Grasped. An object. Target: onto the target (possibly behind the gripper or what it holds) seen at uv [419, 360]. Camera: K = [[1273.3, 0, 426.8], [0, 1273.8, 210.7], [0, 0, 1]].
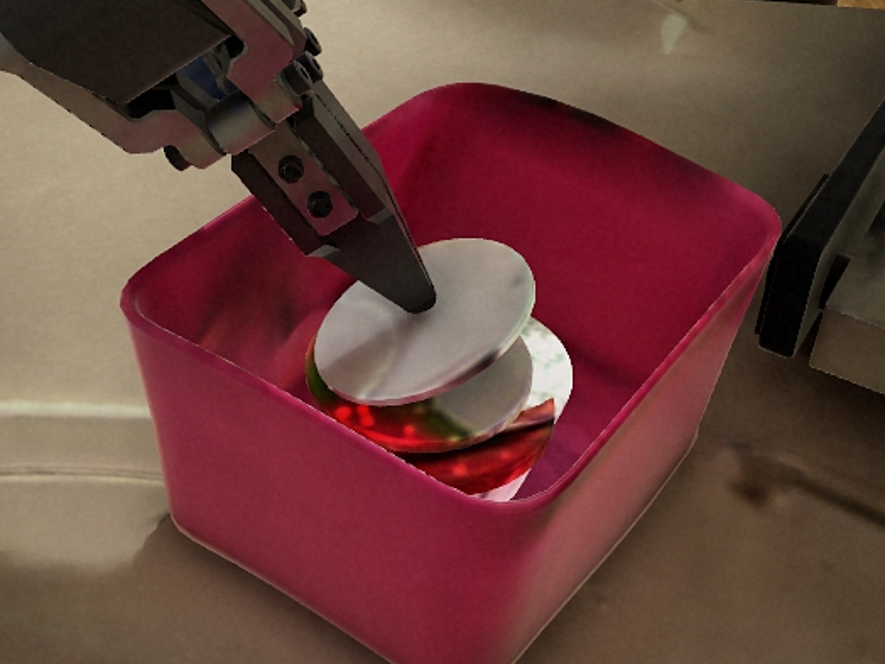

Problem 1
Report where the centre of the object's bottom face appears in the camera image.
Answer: (425, 321)
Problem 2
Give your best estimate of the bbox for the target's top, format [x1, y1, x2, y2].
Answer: [305, 290, 532, 443]
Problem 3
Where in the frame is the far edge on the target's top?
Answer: (423, 289)
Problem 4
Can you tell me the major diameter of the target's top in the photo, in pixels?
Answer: 228 px
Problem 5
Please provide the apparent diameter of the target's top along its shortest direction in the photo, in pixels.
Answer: 152 px
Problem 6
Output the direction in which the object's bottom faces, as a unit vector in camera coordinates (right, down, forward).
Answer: [0.36, 0.77, 0.52]
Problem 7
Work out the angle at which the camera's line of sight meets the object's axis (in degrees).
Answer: 54.3°
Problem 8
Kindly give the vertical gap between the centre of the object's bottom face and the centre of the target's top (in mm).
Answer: 12.2 mm
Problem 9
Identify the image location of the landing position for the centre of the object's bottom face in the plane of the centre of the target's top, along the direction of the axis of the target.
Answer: (422, 361)
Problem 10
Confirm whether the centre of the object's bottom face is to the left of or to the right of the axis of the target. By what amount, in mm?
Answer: Right, 0.8 mm
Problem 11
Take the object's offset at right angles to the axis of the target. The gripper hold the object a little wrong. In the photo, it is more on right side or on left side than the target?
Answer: Right side
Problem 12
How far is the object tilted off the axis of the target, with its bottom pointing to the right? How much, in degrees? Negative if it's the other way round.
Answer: 24.0
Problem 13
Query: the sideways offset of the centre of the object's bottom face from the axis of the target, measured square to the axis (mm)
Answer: 0.9 mm
